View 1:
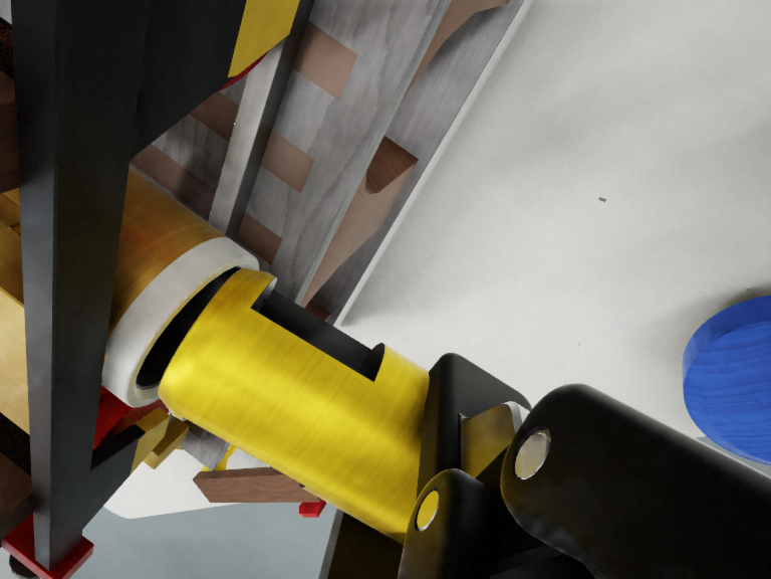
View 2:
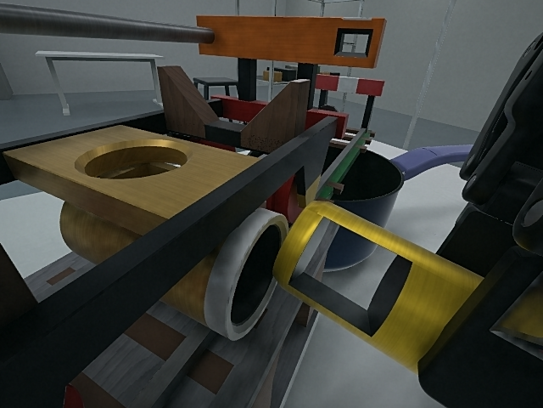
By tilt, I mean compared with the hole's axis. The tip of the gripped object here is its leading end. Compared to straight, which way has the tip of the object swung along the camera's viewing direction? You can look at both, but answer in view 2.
Toward the camera

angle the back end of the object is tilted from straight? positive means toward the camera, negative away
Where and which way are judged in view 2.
-4°

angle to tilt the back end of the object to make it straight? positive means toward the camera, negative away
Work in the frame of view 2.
+4°

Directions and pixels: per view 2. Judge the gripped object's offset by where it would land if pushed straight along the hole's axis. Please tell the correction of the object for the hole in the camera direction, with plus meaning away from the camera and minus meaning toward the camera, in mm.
-3.4 mm

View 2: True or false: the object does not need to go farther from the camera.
True

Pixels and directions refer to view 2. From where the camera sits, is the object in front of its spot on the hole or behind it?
behind

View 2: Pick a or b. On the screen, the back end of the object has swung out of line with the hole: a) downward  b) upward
a

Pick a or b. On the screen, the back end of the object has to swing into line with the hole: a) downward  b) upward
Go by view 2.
b

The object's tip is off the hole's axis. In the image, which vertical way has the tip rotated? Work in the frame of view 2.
Up

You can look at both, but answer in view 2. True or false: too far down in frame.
False

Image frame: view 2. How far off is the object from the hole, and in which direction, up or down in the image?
14.8 mm up
